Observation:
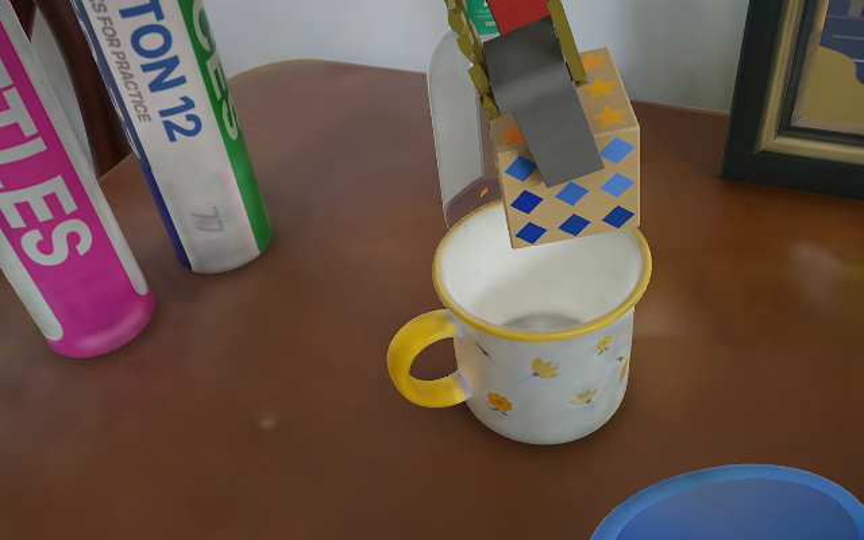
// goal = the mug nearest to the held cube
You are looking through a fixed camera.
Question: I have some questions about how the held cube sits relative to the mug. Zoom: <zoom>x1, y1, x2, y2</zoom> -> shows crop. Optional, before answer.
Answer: <zoom>330, 30, 810, 510</zoom>
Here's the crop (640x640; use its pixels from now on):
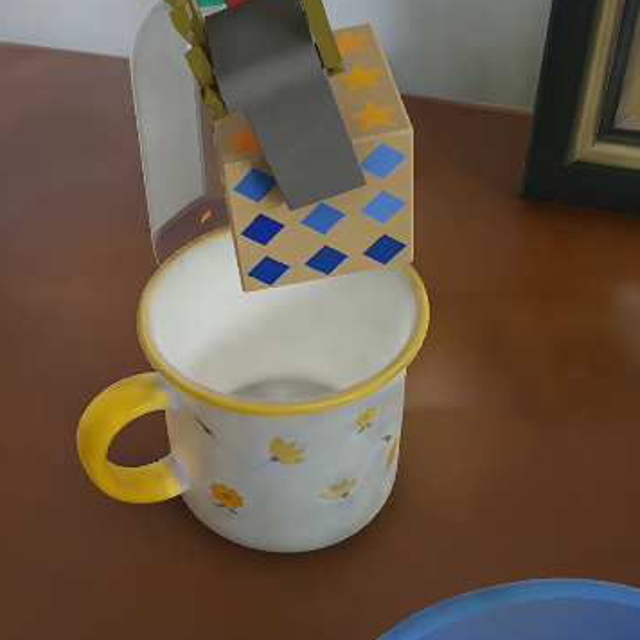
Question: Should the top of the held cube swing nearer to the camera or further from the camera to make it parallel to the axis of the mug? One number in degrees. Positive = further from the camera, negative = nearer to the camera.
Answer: 7
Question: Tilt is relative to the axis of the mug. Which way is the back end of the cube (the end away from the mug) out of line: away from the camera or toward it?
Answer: Toward it
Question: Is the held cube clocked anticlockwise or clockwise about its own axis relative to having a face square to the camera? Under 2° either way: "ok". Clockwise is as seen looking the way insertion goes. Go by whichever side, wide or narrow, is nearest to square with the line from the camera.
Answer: Anticlockwise
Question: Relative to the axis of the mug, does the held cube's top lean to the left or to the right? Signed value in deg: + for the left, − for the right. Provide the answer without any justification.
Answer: 4
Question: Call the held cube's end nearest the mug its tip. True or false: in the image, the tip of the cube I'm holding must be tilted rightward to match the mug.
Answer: False
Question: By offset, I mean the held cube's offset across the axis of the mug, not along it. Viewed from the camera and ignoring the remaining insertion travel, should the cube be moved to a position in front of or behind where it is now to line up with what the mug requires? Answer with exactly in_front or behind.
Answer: in_front
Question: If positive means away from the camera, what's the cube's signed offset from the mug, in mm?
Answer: +7.2 mm
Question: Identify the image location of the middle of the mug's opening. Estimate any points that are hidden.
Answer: [280, 302]
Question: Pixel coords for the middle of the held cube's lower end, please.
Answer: [312, 221]
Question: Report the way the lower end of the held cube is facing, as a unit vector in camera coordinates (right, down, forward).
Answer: [0.19, 0.65, 0.74]
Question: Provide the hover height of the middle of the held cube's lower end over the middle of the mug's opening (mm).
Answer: 30.4
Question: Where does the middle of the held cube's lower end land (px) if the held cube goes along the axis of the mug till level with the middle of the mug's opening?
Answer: [312, 288]
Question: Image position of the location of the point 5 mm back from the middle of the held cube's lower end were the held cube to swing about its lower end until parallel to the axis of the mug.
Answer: [312, 209]
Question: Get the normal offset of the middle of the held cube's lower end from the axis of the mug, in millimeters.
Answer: 13.7
